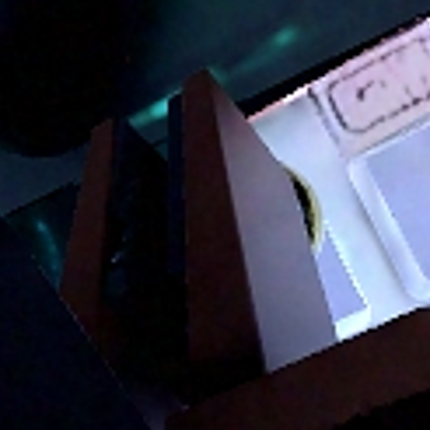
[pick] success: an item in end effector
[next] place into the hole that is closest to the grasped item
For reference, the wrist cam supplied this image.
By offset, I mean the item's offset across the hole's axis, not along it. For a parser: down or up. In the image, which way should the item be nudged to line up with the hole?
down
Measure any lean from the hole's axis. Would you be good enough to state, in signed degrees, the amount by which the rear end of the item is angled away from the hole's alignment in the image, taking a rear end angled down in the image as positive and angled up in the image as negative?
-10°
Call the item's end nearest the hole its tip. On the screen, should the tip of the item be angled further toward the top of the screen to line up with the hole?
Yes
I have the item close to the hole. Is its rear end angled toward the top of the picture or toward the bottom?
Top
